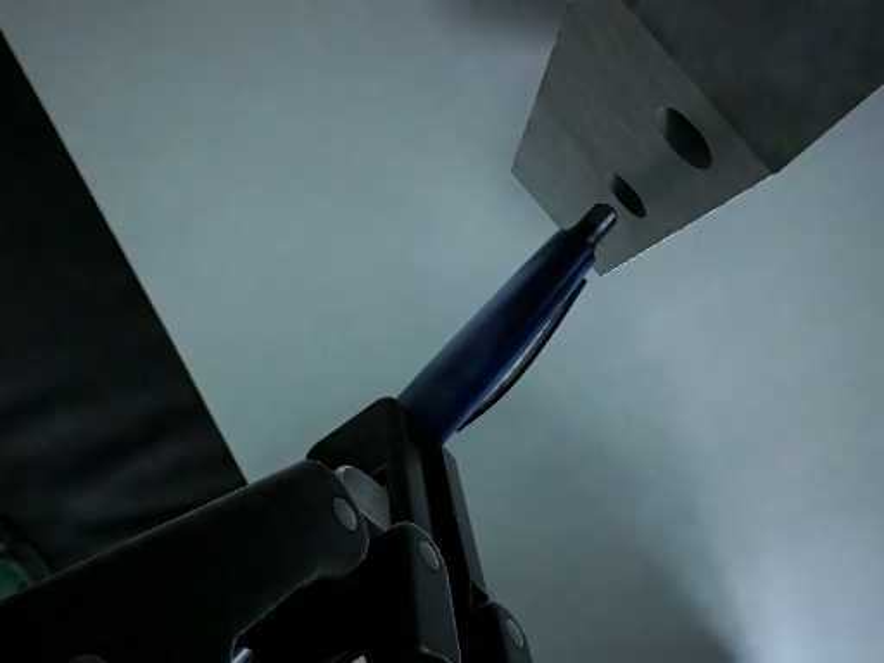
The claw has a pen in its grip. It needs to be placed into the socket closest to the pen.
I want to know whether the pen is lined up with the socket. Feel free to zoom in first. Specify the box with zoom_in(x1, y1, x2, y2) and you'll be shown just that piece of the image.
zoom_in(440, 100, 660, 320)
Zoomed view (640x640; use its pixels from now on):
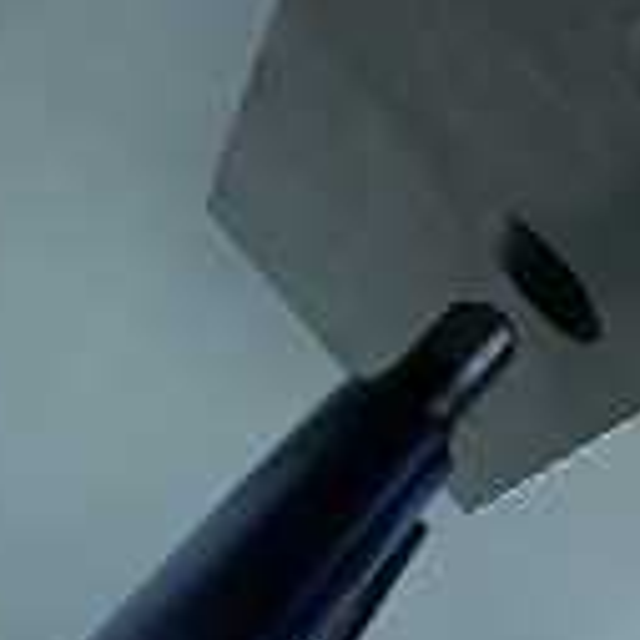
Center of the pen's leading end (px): [496, 316]
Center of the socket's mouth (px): [539, 275]
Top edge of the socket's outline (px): [483, 209]
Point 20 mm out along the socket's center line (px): [318, 461]
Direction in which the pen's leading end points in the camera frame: [0.66, -0.73, 0.18]
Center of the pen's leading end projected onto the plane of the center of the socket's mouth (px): [529, 289]

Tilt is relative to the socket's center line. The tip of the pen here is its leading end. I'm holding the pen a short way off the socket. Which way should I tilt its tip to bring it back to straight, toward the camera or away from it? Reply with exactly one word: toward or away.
toward

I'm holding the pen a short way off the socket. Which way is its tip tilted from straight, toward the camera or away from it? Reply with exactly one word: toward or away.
away

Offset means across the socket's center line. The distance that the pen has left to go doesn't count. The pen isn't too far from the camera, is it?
Yes, it is.

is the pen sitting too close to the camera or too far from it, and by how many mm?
too far from the camera, 3.8 mm

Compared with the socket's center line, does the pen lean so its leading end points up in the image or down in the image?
Up

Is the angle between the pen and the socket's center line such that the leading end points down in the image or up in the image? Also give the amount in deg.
Up, 8°
